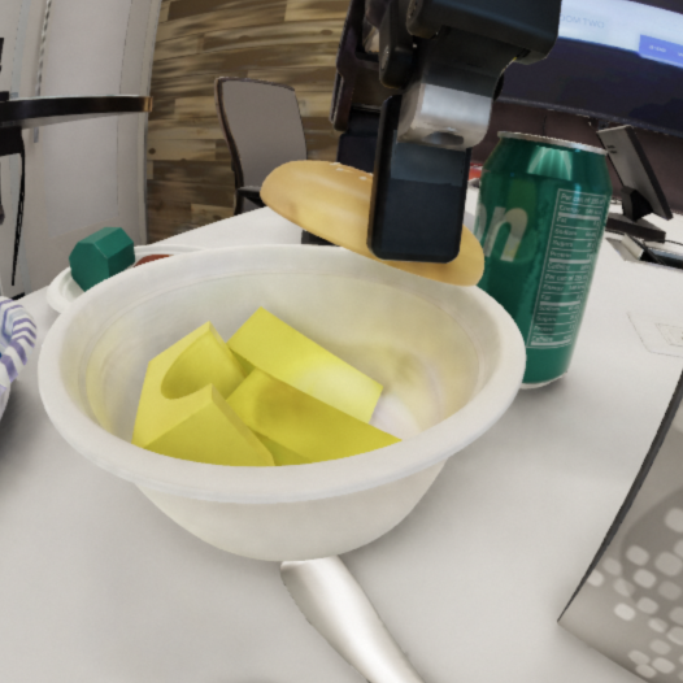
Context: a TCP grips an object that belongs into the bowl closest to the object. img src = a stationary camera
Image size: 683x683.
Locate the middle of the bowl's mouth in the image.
(277, 308)
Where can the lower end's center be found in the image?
(369, 237)
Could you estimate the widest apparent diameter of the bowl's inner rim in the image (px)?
440
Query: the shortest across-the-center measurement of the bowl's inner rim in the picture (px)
215
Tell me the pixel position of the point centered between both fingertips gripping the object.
(373, 264)
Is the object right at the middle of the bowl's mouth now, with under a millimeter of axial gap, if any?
no
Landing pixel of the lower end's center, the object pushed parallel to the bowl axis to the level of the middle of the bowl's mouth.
(365, 301)
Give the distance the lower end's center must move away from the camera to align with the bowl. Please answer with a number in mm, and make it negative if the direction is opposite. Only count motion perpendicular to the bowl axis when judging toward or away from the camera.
-7
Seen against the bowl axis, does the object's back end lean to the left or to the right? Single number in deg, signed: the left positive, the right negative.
-19
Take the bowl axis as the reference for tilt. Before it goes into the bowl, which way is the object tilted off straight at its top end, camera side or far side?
Far side
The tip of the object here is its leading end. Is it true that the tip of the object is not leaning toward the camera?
No
